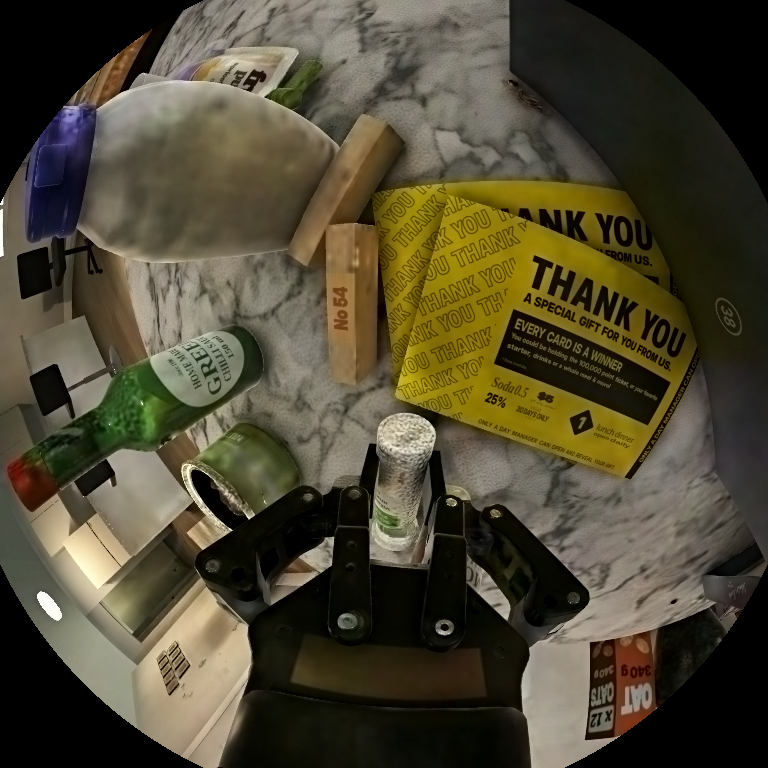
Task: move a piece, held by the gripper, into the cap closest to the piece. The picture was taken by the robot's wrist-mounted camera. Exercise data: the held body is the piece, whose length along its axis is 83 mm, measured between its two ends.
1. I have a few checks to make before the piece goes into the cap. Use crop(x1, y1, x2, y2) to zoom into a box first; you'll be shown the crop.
crop(300, 410, 460, 570)
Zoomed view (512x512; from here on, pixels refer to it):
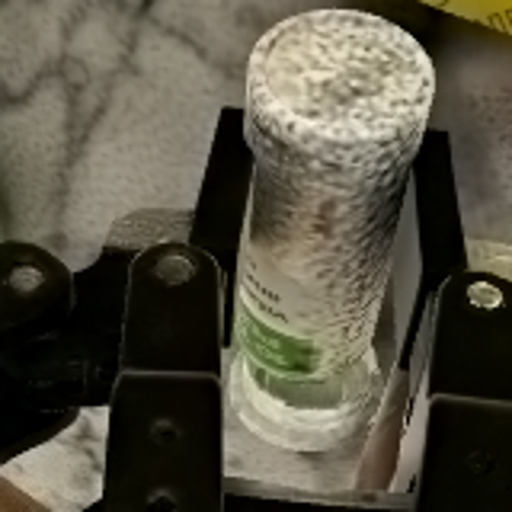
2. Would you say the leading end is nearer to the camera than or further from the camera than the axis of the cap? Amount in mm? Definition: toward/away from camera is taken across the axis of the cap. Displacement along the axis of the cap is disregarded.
2.6 mm further
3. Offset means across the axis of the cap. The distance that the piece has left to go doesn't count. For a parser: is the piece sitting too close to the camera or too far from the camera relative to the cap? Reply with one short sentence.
It is too far from the camera.
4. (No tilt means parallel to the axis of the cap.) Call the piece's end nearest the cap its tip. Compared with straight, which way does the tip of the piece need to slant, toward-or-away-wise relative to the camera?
Toward the camera
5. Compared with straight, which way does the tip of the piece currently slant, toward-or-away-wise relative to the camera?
Away from the camera
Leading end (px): (301, 338)
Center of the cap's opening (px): (311, 358)
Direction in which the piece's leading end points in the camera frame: [-0.05, 0.82, 0.58]
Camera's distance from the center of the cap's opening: 20.8 cm
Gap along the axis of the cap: 3.0 mm
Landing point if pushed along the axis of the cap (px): (300, 347)
